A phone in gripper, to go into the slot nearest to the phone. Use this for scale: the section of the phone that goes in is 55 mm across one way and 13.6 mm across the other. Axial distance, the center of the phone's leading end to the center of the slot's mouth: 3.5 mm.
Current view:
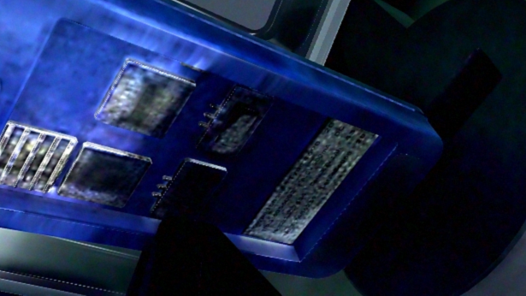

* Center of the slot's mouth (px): (422, 141)
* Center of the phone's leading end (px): (382, 200)
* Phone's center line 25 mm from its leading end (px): (312, 180)
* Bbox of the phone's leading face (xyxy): [324, 120, 449, 276]
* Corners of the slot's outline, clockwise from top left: (477, 44), (503, 75), (371, 232), (357, 194)
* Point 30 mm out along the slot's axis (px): (334, 101)
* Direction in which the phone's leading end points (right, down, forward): [0.76, 0.28, 0.58]
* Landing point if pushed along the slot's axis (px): (391, 203)
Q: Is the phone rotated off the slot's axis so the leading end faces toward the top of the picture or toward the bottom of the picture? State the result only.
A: Up
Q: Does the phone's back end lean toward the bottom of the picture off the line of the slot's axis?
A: Yes
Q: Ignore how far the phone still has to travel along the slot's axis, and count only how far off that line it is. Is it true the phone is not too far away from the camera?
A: No
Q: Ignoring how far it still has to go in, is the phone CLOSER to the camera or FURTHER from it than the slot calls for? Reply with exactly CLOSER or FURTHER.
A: FURTHER
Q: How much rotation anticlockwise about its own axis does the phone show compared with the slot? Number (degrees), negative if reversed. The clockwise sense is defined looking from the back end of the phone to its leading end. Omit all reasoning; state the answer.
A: 1
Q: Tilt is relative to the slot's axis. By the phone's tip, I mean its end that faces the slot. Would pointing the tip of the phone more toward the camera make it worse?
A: No
